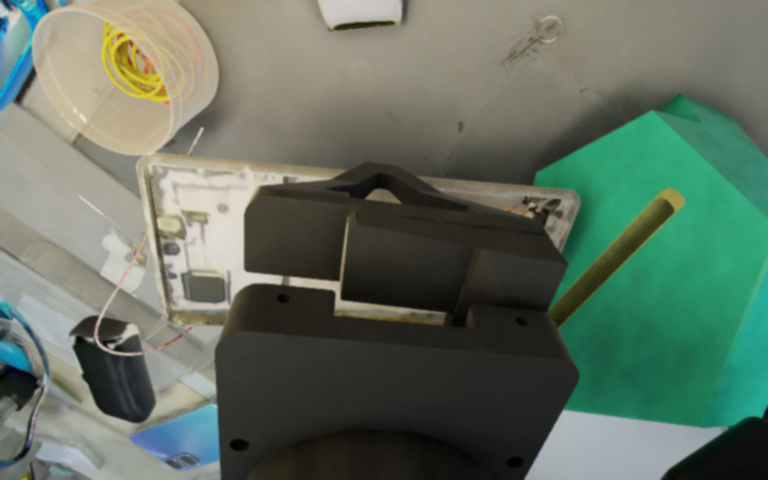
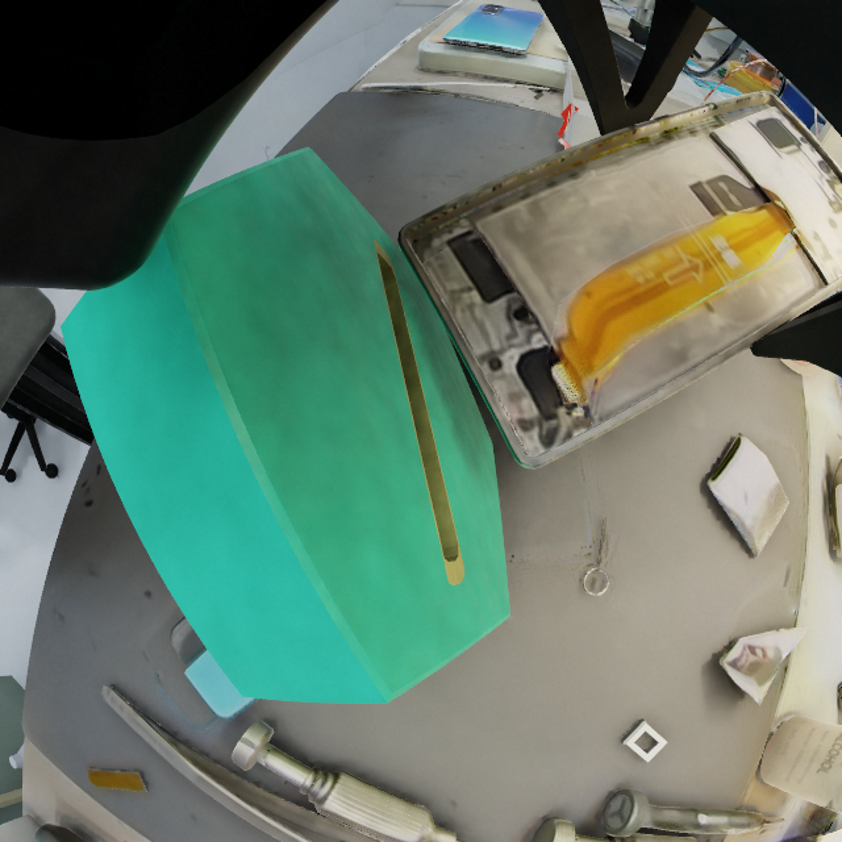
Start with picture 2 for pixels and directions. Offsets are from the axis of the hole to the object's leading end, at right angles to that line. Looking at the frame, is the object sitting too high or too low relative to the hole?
Too high
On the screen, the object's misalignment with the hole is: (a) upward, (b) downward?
(a) upward
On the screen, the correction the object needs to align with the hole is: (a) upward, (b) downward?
(b) downward
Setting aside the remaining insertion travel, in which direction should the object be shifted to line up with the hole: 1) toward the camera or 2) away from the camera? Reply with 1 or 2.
1
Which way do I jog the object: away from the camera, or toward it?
toward
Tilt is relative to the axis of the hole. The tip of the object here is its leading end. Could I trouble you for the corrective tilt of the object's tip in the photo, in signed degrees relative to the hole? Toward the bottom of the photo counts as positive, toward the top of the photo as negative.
-5°
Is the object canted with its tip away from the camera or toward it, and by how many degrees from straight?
Tip toward the camera, 12°
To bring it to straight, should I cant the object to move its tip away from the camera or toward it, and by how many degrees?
Tip away from the camera, 12°
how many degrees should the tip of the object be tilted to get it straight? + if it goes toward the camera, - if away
-12°
